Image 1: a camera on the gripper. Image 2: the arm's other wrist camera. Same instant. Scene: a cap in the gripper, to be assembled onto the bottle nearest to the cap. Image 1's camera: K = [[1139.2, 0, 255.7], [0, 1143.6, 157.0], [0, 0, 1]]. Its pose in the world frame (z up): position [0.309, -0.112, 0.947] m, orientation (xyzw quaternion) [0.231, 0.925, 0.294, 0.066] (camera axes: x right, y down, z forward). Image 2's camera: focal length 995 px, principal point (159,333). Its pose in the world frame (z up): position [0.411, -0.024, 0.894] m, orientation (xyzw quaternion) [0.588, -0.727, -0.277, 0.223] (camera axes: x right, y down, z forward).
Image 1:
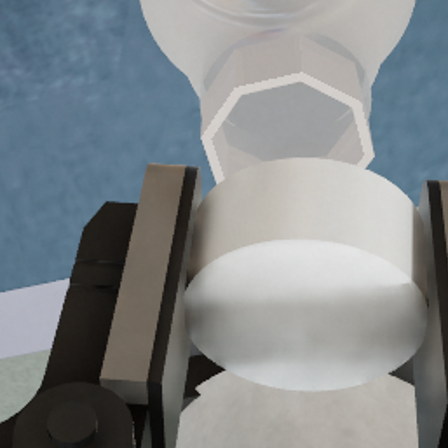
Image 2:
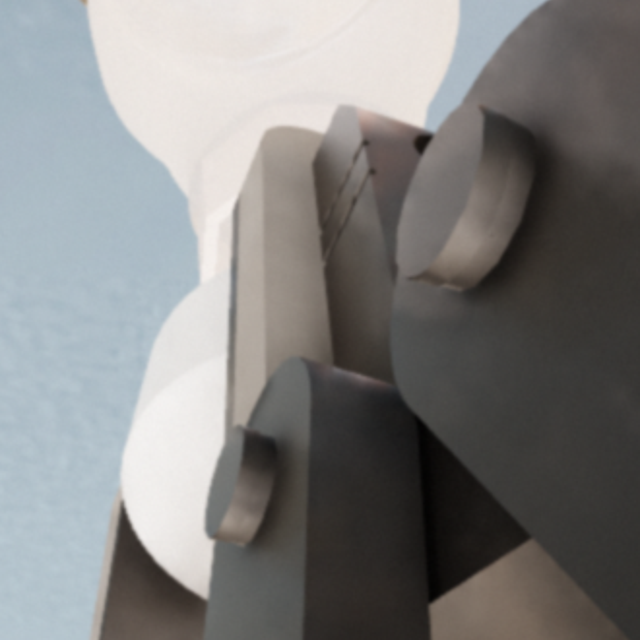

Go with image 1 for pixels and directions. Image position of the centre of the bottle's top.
(288,147)
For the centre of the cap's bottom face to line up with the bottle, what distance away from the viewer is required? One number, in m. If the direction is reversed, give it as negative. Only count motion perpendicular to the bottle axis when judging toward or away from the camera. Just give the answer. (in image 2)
-0.001
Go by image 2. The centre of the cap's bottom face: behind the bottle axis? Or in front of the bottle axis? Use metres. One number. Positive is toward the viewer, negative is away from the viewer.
-0.001
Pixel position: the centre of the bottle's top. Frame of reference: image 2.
(316,258)
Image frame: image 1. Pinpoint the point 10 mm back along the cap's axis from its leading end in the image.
(305,300)
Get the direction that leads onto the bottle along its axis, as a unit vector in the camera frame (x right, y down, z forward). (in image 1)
[-0.01, -0.57, 0.82]
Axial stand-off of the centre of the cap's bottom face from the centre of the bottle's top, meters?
0.019 m
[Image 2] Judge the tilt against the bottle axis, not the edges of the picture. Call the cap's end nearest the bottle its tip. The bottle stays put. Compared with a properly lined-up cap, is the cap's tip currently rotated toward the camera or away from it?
The tip is rotated 9° away from the camera.
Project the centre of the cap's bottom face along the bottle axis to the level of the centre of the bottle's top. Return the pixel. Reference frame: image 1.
(301,157)
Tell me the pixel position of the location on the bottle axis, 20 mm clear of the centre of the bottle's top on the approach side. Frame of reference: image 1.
(294,235)
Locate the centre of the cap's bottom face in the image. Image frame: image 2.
(315,398)
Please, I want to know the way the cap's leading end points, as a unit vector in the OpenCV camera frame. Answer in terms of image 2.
[0.15, -0.56, 0.82]
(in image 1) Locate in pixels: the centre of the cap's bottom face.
(307,239)
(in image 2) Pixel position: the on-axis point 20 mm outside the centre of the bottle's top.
(343,398)
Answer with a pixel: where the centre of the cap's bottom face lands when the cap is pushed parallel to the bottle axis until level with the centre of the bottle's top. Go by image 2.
(294,269)
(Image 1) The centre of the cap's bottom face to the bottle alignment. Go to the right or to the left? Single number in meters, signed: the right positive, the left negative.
-0.002
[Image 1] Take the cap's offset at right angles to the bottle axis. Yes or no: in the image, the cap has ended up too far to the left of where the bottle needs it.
No
